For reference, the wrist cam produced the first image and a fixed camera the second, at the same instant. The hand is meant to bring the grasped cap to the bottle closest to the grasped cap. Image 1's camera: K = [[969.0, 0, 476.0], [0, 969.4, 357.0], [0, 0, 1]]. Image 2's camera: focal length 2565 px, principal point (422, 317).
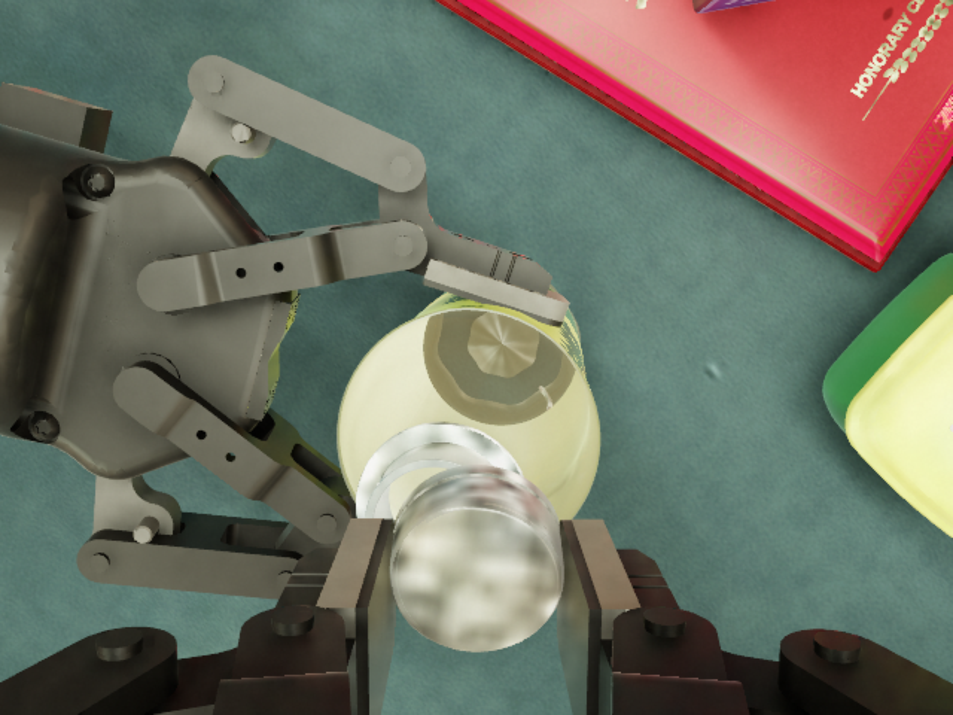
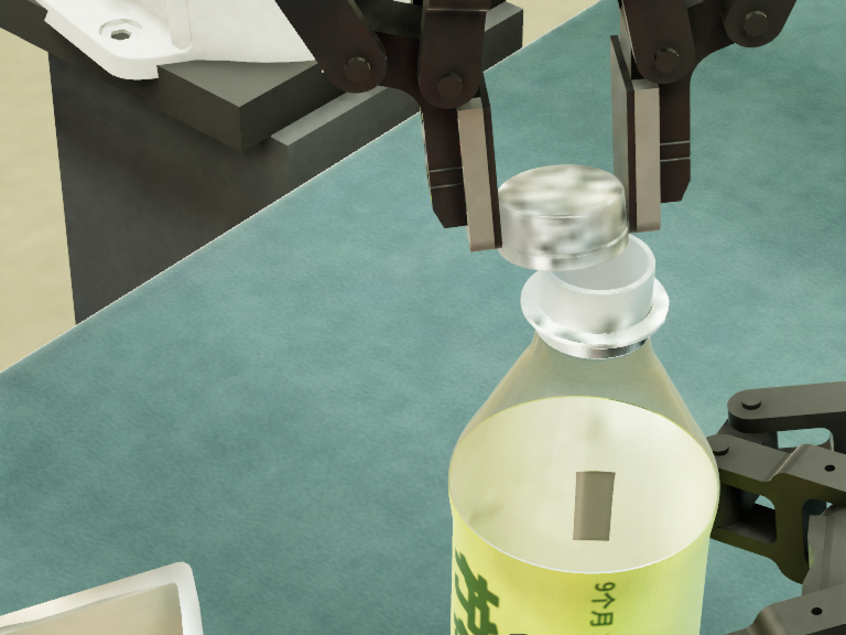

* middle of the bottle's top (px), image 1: (435, 529)
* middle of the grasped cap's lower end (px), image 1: (477, 540)
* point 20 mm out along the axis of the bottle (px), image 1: (419, 574)
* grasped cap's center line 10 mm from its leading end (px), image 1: (476, 573)
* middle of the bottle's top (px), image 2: (597, 258)
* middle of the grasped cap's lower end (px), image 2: (562, 242)
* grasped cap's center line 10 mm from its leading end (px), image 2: (560, 199)
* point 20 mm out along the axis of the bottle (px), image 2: (601, 180)
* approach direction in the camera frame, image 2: [0.00, 0.80, 0.60]
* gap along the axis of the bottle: 4.8 mm
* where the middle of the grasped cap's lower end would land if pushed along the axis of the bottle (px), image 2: (562, 260)
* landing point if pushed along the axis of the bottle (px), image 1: (479, 530)
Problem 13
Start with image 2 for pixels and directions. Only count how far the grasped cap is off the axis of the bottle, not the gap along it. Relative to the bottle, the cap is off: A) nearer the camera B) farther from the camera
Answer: A
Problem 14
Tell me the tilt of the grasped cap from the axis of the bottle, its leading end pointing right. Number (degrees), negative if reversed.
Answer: 5
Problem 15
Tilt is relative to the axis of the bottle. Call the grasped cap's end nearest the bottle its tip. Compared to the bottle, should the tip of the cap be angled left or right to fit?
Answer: Left.
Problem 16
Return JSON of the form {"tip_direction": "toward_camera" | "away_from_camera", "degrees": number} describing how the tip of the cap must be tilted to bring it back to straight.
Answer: {"tip_direction": "away_from_camera", "degrees": 9}
